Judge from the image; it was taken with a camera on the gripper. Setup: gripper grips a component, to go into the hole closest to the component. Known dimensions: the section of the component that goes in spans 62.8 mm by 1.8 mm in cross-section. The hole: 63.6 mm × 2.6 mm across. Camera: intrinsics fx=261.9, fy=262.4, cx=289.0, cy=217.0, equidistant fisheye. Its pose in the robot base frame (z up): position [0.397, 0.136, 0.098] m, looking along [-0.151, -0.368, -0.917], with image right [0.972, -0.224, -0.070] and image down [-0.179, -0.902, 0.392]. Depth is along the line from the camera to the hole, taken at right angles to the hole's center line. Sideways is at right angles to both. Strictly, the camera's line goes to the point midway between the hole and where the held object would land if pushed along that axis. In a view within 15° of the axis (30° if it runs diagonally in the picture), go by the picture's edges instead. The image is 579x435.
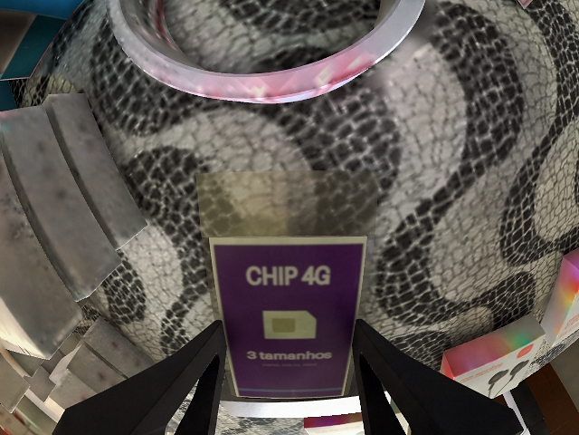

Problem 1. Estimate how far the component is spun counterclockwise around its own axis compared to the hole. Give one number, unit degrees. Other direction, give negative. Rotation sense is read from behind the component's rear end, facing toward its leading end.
+5

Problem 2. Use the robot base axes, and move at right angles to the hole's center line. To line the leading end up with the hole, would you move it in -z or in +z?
-z

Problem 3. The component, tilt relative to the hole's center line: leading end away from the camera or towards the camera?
towards

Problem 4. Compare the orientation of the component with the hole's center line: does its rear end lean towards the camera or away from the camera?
away

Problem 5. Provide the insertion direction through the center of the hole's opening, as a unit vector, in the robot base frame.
[0.00, -1.00, 0.00]

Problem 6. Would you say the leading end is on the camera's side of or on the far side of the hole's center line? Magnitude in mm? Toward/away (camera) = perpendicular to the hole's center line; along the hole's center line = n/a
camera's side, 9 mm

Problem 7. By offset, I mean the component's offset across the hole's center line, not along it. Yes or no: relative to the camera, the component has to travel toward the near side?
No

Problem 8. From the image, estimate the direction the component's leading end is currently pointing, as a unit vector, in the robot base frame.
[-0.20, -0.97, 0.13]

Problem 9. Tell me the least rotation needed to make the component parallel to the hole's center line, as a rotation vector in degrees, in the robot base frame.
[8, 0, 12]

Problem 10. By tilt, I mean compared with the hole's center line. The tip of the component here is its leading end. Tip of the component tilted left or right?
Left

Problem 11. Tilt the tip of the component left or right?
Right
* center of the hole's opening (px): [290, 396]
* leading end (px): [289, 397]
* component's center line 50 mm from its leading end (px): [288, 329]
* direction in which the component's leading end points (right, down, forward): [0.01, 0.96, 0.27]
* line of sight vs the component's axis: 35°
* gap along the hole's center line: 15 mm
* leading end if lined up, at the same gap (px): [284, 384]
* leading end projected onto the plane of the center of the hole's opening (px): [295, 408]
